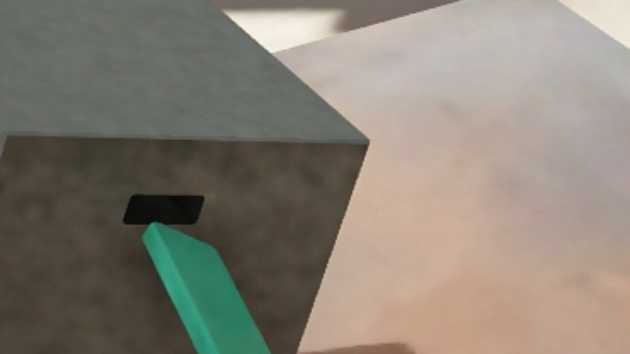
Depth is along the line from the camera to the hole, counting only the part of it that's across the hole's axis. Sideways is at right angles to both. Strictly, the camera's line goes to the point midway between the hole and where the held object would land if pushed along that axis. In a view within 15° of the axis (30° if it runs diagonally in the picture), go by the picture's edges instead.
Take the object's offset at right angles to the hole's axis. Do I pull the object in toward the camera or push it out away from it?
Pull it in toward the camera, 1.3 mm.

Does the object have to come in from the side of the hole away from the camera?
Yes

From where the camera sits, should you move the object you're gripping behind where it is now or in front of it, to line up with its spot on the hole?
In front

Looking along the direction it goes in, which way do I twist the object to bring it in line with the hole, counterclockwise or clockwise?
Twist it 15° counterclockwise.

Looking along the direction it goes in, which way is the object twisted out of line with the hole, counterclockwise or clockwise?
It's twisted 15° clockwise out of line.

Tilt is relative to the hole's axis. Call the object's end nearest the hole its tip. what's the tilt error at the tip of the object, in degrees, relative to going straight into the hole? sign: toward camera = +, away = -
-10°

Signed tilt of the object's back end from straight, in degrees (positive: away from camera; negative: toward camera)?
-10°

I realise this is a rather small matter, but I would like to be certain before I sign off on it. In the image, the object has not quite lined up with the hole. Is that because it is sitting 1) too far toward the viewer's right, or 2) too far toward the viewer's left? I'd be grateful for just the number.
2

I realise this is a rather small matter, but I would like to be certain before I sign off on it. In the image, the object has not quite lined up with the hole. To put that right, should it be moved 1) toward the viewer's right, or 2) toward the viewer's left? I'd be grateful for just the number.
1

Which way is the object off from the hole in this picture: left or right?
left

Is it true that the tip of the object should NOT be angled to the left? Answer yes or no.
no

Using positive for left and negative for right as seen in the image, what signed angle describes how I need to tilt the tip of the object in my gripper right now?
10°

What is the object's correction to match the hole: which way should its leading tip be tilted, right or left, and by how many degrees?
Left, 10 degrees
